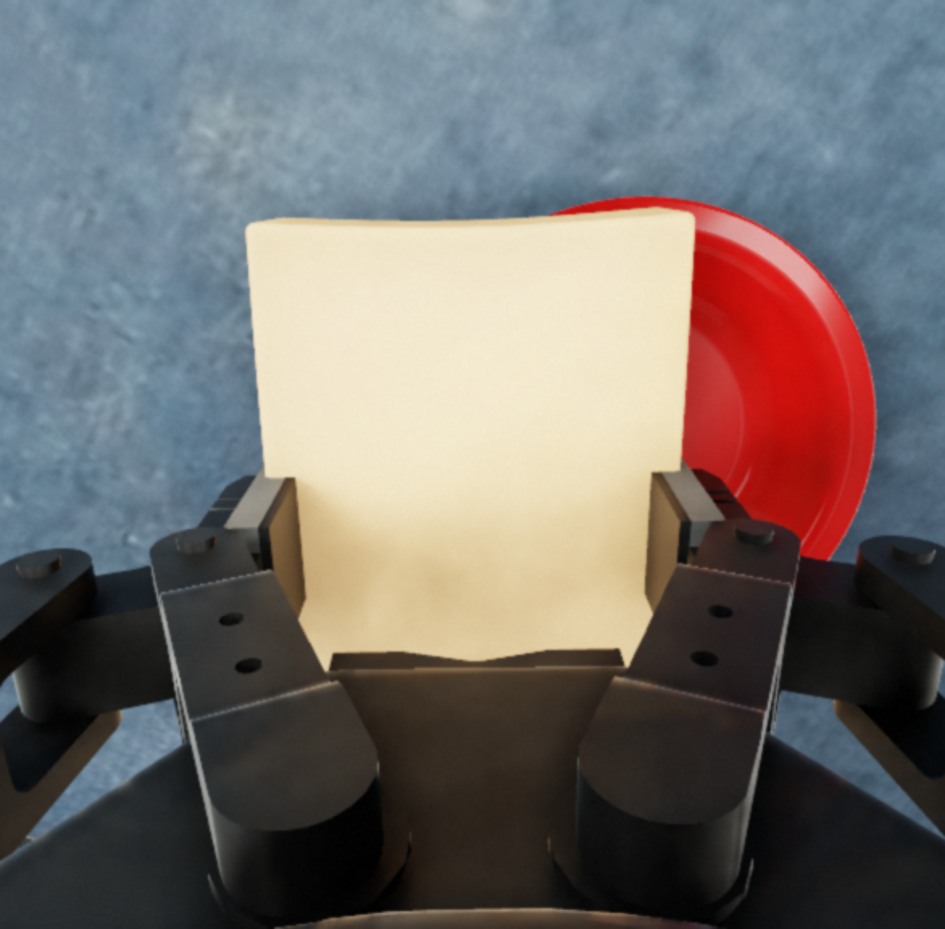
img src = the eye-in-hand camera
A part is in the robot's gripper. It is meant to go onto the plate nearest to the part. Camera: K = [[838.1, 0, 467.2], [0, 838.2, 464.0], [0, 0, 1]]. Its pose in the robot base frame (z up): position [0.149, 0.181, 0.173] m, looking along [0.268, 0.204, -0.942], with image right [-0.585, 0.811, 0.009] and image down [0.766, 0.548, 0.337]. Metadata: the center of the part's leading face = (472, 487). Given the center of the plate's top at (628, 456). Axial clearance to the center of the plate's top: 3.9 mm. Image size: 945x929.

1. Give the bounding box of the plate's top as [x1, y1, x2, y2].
[381, 195, 875, 667]
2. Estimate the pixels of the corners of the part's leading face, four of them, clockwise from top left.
(266, 217), (666, 206), (641, 709), (315, 716)
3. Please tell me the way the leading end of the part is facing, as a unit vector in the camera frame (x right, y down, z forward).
[0.00, -0.32, 0.95]
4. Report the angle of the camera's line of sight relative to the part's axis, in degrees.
20°
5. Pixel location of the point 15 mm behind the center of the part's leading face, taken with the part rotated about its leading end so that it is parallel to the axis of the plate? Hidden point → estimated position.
(473, 518)
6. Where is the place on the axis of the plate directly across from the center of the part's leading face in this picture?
(632, 462)
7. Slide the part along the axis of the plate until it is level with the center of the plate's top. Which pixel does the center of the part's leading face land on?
(472, 480)
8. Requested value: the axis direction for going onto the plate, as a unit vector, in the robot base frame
[0.00, 0.00, -1.00]
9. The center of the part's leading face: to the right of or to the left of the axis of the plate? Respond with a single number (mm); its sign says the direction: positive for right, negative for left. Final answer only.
-31
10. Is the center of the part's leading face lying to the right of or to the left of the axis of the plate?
Left
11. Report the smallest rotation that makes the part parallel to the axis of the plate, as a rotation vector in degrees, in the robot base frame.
[-1, 0, 0]
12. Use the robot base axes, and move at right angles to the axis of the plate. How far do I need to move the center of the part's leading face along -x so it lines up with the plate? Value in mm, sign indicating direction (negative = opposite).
22
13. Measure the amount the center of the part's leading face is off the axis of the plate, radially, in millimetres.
31 mm
